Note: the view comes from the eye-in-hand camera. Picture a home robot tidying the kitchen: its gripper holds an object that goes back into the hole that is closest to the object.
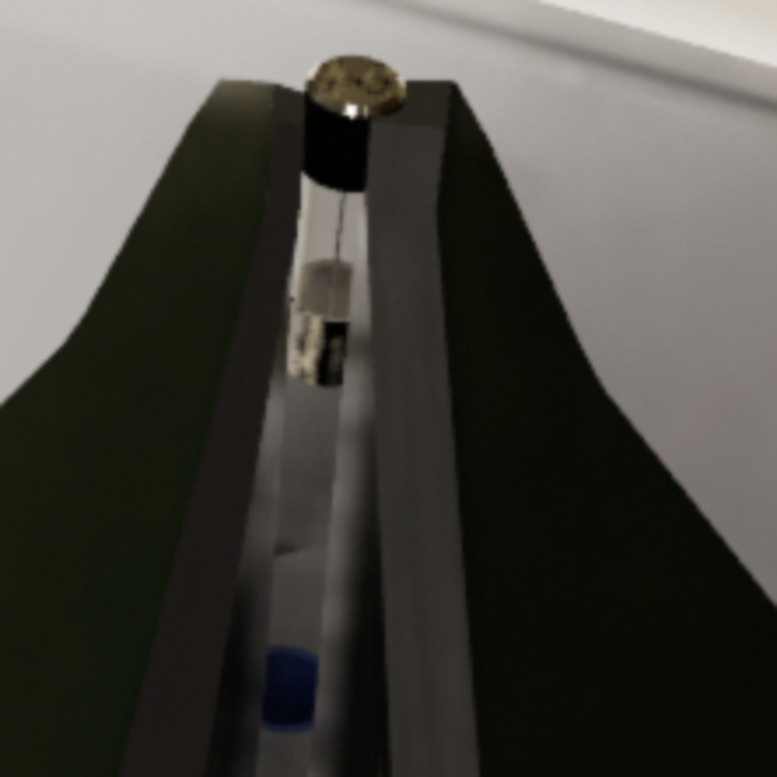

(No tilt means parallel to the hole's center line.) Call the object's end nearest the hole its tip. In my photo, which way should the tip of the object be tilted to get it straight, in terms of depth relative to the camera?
Toward the camera
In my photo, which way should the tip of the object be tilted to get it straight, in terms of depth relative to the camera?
Toward the camera
